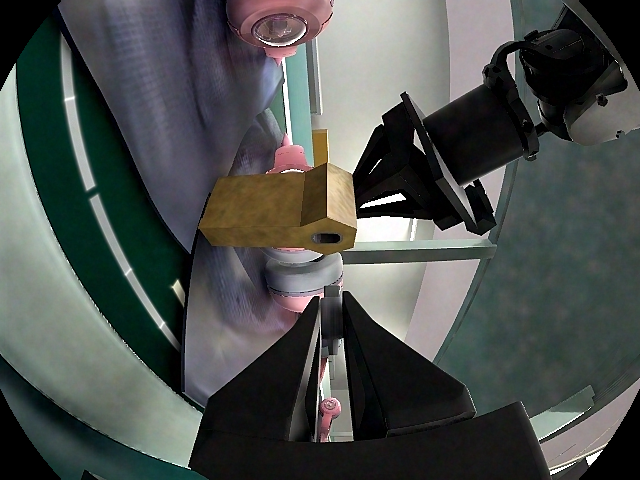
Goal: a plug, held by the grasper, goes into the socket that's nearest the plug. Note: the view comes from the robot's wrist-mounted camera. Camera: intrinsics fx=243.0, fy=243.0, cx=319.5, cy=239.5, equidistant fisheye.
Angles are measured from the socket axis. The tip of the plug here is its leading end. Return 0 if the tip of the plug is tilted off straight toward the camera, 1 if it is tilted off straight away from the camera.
0
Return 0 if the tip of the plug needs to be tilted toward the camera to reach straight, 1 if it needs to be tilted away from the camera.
1
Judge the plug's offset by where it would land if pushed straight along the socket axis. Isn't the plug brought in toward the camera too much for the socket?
No
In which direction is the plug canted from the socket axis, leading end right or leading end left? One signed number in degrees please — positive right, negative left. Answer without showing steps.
-1
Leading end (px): (331, 286)
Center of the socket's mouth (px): (326, 238)
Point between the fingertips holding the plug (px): (331, 303)
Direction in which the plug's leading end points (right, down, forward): [0.00, -0.86, 0.51]
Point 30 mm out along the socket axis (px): (326, 287)
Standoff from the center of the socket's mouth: 28 mm
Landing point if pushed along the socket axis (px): (331, 240)
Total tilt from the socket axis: 5°
